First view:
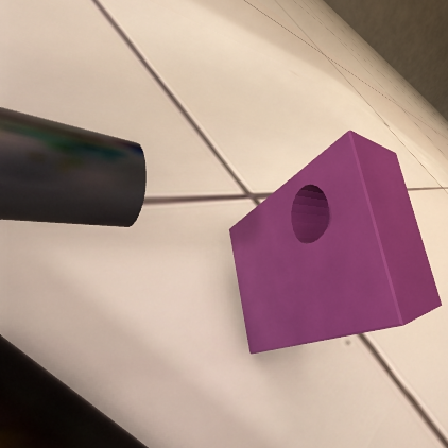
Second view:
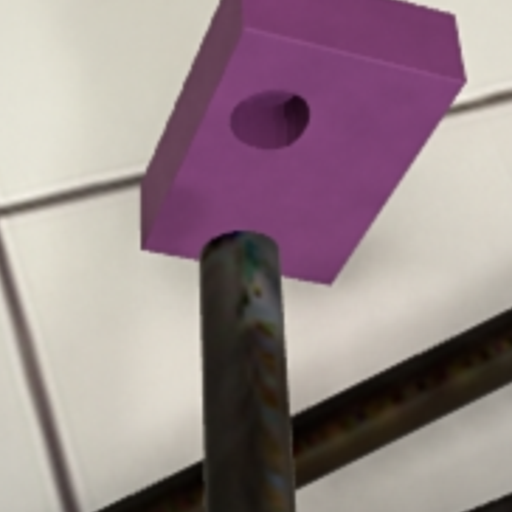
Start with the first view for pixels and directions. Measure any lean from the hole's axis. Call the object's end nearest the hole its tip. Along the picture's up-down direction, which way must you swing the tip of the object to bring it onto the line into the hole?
Upward
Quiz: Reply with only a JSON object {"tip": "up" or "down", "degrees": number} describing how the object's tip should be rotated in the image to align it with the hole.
{"tip": "up", "degrees": 2.9}
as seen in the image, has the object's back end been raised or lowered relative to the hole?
it's been raised.
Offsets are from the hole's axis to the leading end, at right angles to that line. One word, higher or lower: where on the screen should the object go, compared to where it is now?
lower
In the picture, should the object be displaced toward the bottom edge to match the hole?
Yes
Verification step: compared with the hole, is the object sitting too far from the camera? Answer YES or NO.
YES
